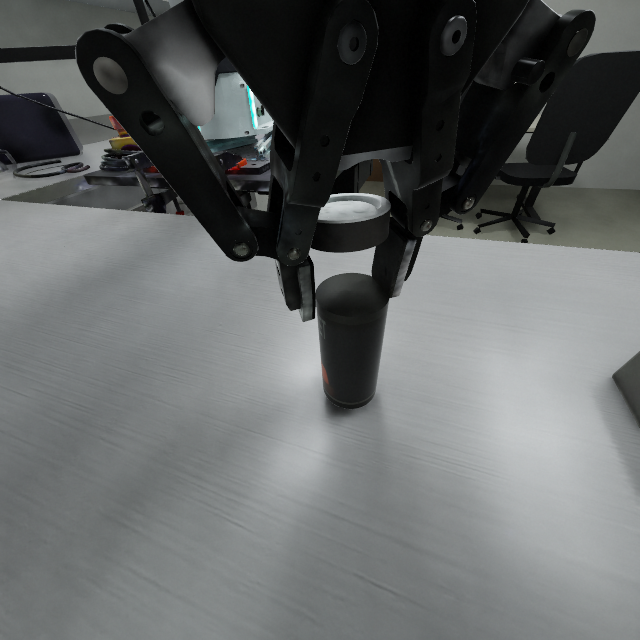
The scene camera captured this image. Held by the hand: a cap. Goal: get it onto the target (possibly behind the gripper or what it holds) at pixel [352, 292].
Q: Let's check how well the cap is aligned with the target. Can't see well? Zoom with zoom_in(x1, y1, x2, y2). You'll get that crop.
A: zoom_in(250, 190, 420, 360)
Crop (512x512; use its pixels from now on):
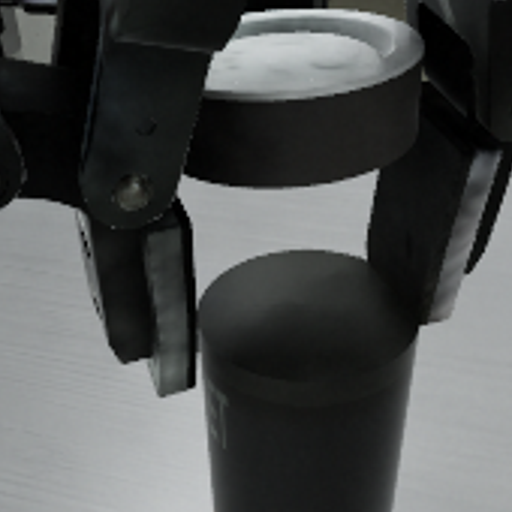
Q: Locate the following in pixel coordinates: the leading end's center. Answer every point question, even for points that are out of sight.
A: (283, 132)
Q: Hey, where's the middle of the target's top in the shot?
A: (307, 309)
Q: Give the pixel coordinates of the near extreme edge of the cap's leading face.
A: (280, 188)
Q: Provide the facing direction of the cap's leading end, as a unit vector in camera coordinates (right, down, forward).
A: [0.08, 0.78, 0.63]
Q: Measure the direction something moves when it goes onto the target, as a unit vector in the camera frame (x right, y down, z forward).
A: [0.05, 0.74, 0.67]
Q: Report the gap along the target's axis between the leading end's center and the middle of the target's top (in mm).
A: 33.1
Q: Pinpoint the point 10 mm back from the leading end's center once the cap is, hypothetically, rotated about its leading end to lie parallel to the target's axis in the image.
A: (284, 67)
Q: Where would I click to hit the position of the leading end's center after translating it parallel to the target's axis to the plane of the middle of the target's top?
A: (282, 304)
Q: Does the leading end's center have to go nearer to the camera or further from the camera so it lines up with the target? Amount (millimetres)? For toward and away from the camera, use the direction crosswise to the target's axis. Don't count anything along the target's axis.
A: 1.3 mm nearer
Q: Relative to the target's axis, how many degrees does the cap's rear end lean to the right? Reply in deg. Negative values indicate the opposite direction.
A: -2
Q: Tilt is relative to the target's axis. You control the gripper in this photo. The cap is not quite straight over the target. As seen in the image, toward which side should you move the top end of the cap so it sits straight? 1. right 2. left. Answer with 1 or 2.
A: 1
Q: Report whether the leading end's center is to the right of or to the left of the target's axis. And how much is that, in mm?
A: 4.5 mm left
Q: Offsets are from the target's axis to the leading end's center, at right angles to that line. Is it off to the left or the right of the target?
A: left
